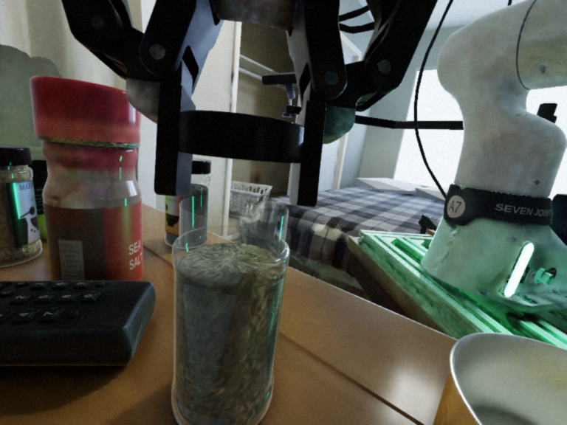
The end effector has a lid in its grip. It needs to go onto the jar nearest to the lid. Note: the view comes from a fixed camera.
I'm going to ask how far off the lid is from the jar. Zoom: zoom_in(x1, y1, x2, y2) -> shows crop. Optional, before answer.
zoom_in(110, 60, 330, 280)
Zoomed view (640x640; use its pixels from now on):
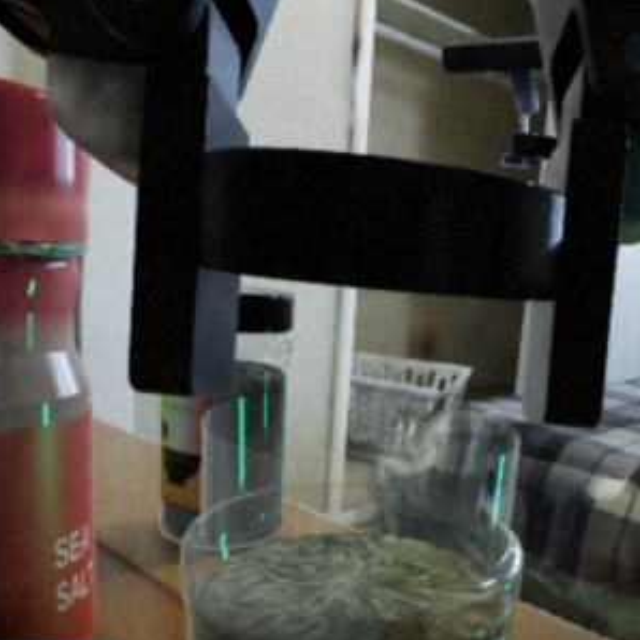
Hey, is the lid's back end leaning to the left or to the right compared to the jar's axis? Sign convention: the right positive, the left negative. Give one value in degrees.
-1
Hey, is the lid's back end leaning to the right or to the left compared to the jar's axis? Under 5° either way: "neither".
neither
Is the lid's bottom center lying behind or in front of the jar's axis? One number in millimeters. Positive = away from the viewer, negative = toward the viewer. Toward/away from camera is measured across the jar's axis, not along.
4.6
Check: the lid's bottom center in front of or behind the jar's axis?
behind
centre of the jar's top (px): (360, 528)
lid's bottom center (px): (384, 283)
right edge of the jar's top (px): (521, 535)
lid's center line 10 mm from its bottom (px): (389, 202)
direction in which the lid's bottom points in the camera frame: [-0.10, 0.97, 0.23]
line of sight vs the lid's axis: 88°
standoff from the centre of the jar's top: 32.1 mm
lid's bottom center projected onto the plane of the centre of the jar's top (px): (368, 516)
